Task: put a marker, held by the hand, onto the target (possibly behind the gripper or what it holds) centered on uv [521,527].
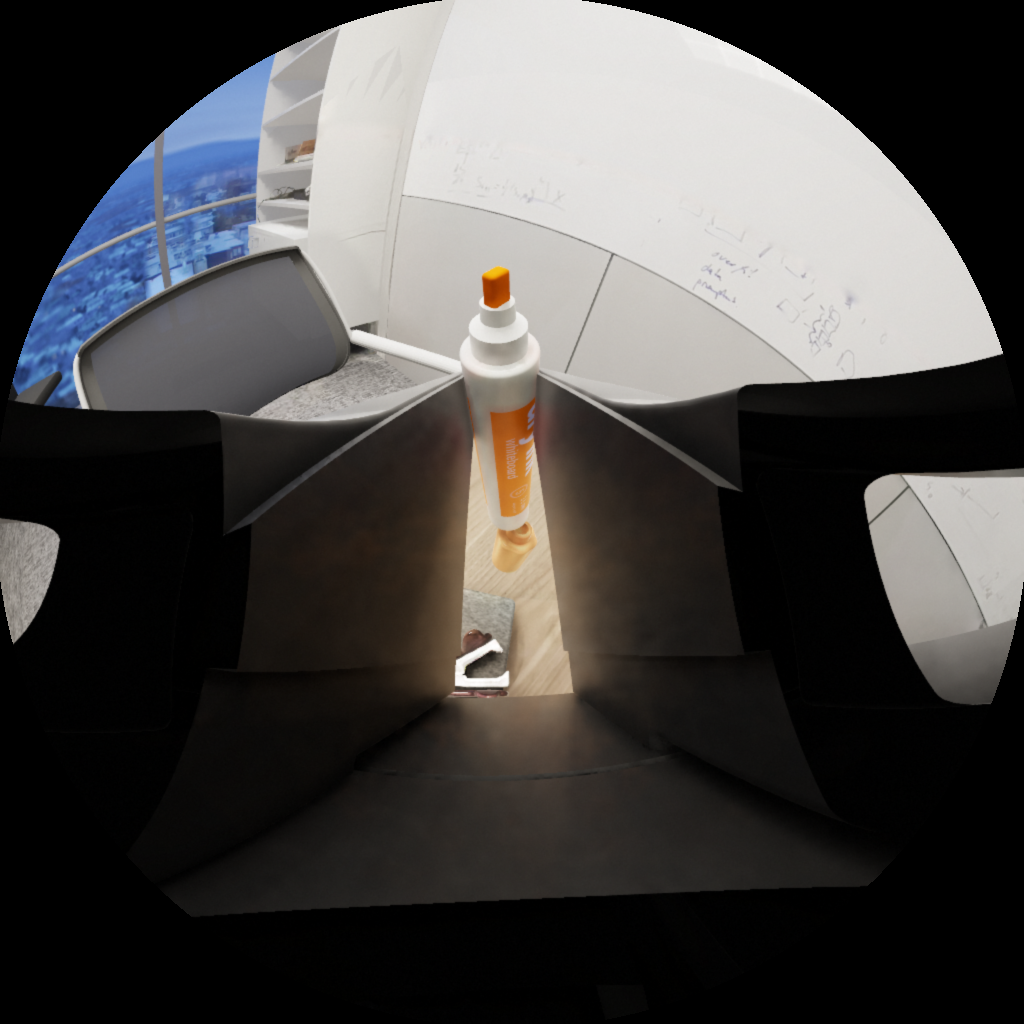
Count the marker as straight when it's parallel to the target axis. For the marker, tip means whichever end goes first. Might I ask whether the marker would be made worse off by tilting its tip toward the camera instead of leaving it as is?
No
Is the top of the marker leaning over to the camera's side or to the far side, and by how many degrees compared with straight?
To the camera's side, 20 degrees.
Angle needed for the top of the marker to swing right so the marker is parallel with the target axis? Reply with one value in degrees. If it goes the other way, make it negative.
+8
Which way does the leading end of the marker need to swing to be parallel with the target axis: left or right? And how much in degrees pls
8 degrees left
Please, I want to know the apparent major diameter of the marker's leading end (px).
40
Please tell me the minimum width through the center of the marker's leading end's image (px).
37
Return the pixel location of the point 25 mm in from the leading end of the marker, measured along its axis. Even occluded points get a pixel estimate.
(507, 486)
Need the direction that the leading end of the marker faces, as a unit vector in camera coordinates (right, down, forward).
[0.01, 0.38, 0.92]
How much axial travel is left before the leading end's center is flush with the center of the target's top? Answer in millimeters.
6.4 mm
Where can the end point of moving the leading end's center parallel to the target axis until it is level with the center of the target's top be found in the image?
(505, 520)
